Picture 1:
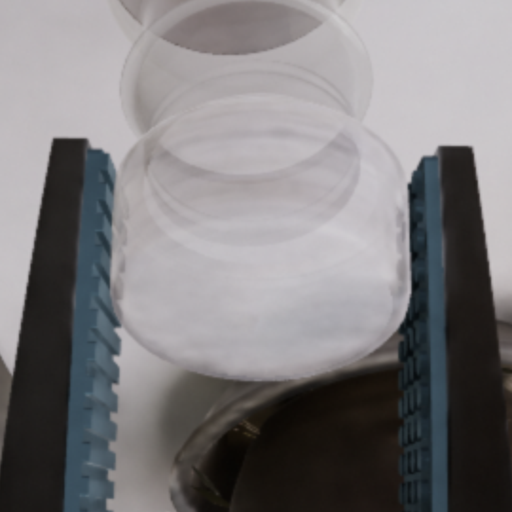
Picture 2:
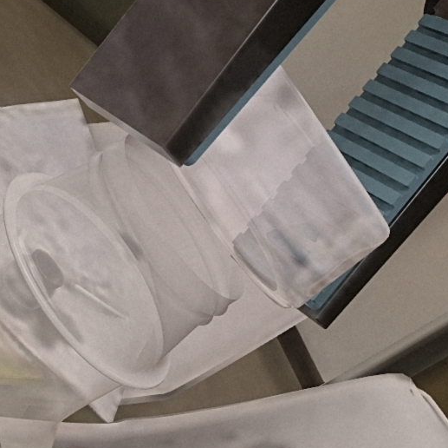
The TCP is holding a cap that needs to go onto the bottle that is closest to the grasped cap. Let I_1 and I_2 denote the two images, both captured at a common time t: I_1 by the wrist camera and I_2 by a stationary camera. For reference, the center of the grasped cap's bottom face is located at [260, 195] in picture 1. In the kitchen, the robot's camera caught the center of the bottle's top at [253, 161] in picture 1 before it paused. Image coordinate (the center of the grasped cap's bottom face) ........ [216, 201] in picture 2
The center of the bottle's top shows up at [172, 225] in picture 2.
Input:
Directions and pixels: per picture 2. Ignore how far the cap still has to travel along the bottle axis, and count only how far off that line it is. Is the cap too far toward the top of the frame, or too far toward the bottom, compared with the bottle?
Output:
Too far toward the bottom
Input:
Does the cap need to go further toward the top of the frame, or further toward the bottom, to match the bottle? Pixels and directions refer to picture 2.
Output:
Further toward the top
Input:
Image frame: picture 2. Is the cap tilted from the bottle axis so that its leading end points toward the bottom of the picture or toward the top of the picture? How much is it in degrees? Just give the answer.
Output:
Down, 1 degree
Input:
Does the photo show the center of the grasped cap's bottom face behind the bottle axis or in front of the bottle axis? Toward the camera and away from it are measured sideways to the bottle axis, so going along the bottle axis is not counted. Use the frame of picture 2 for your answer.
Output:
In front
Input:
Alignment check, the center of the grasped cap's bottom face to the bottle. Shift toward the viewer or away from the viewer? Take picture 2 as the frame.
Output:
Away
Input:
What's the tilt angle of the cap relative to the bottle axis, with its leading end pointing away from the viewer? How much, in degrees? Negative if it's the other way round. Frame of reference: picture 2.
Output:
-6
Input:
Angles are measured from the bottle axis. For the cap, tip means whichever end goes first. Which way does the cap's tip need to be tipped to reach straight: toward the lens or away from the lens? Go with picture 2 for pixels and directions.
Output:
Away from the lens, by 6°.
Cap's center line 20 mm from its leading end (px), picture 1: [260, 311]
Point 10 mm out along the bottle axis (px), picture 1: [257, 209]
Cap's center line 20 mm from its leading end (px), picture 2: [321, 129]
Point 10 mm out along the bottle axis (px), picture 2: [221, 191]
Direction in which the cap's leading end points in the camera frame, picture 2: [-0.82, 0.56, 0.13]
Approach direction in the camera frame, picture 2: [-0.81, 0.53, 0.23]
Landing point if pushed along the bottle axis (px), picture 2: [172, 230]
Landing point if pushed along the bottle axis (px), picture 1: [256, 153]
